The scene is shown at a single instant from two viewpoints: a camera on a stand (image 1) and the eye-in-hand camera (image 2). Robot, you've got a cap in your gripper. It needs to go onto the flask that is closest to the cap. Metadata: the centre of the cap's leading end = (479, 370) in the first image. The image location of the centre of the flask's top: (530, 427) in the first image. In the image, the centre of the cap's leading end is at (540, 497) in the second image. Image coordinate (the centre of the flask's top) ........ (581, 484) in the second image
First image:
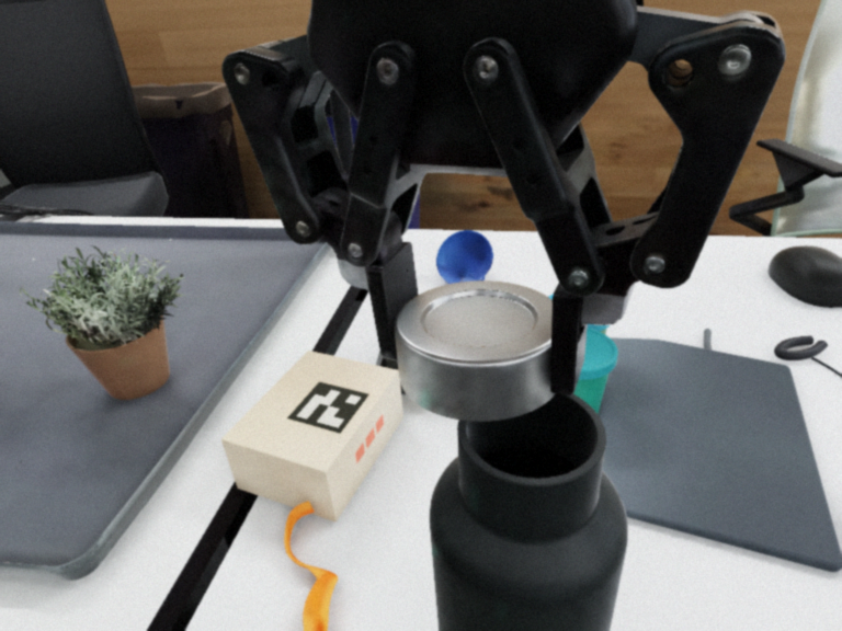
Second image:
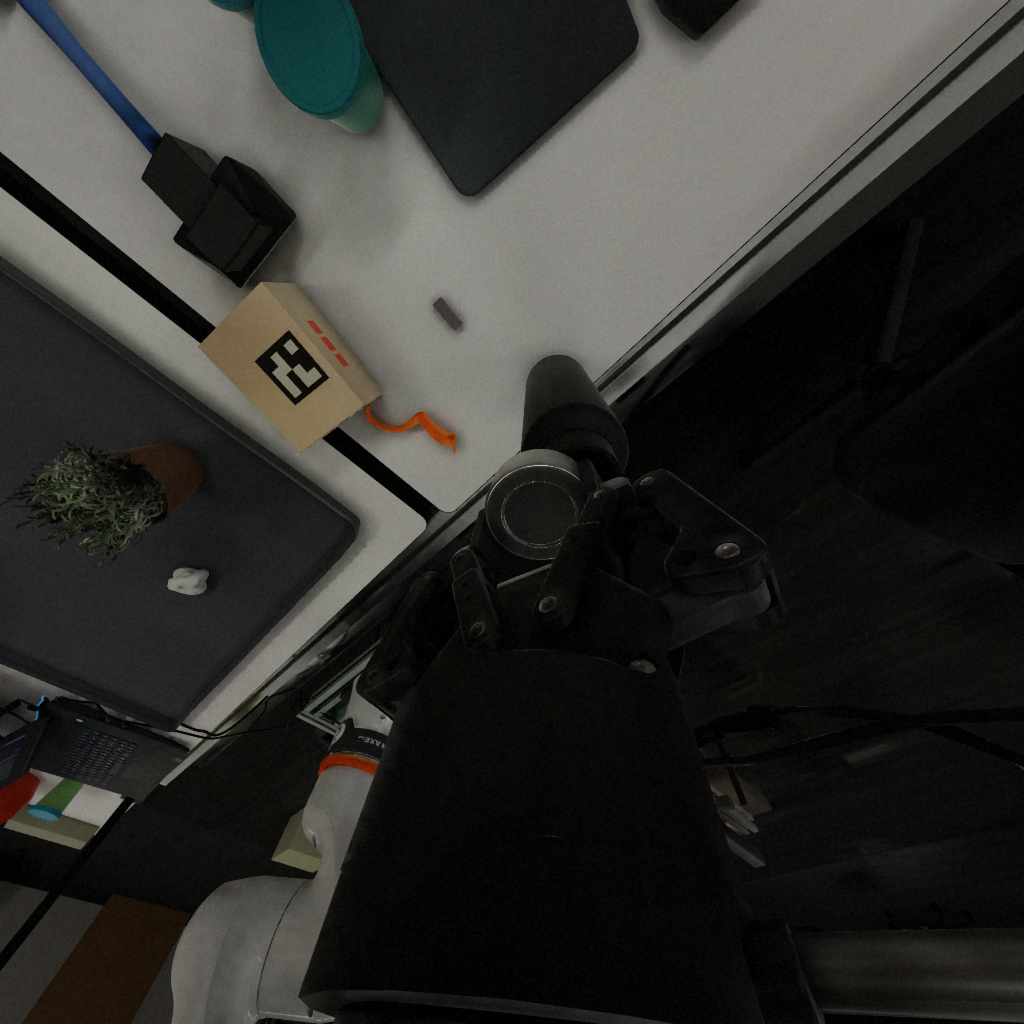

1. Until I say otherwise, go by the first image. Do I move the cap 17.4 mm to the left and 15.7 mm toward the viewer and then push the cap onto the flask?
No. That move goes the wrong way. Tilt the cap's back end 4° toward the viewer, pivoting on its leading end. Shift the cap 17.4 mm to the right and 15.7 mm toward the viewer. Then push it straight on.
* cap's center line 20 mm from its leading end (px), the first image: (478, 320)
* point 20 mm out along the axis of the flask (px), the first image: (533, 380)
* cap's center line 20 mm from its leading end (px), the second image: (539, 514)
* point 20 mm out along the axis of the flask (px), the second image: (585, 501)
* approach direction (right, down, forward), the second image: [0.05, -0.51, 0.86]
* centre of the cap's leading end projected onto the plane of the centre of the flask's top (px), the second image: (540, 488)
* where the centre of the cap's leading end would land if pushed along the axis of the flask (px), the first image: (480, 394)
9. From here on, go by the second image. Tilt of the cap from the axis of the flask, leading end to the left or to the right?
right
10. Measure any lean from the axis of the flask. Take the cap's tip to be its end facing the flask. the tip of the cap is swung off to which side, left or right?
right
